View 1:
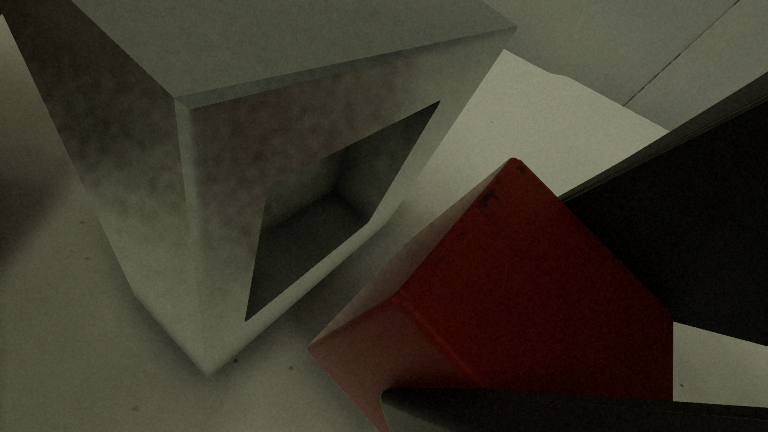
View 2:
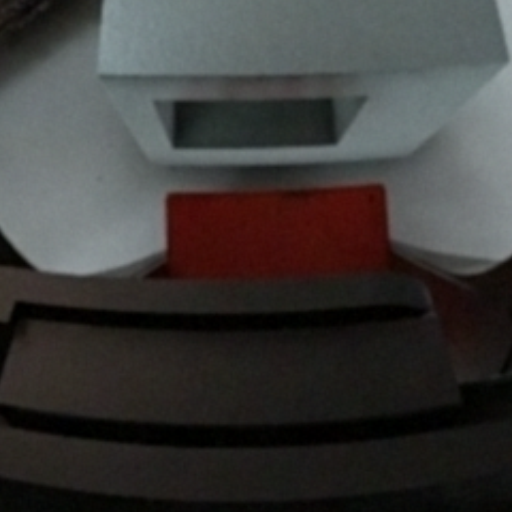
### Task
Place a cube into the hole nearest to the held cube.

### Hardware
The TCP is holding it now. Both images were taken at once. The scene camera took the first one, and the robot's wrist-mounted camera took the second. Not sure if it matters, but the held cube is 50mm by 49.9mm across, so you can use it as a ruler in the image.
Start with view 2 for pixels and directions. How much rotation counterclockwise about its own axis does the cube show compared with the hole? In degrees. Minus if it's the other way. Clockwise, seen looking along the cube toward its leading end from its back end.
4
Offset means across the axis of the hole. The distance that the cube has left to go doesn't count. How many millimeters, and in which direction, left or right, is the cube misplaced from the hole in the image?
3.9 mm, right
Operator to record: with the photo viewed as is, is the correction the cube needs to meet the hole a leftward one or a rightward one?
Leftward
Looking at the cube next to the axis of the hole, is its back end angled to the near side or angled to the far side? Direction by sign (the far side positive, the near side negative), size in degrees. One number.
8
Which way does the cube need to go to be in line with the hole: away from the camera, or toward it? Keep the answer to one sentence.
It needs to go toward the camera.
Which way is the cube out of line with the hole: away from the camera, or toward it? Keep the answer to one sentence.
It is out of line away from the camera.
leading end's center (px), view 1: (405, 255)
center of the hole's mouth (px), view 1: (342, 212)
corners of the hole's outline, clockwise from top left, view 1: (268, 185), (442, 99), (368, 222), (244, 323)
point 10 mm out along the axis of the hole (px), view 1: (372, 240)
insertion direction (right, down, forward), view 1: [-0.74, -0.66, 0.15]
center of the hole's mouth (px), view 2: (258, 127)
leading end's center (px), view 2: (275, 192)
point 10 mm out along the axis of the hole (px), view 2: (259, 163)
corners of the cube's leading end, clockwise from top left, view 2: (163, 191), (386, 182), (357, 188), (192, 195)
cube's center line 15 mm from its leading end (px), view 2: (278, 247)
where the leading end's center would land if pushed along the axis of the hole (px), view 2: (272, 127)
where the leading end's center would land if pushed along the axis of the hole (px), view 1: (351, 206)
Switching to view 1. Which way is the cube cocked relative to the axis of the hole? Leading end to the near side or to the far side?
near side
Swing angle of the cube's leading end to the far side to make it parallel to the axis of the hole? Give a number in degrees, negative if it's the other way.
6
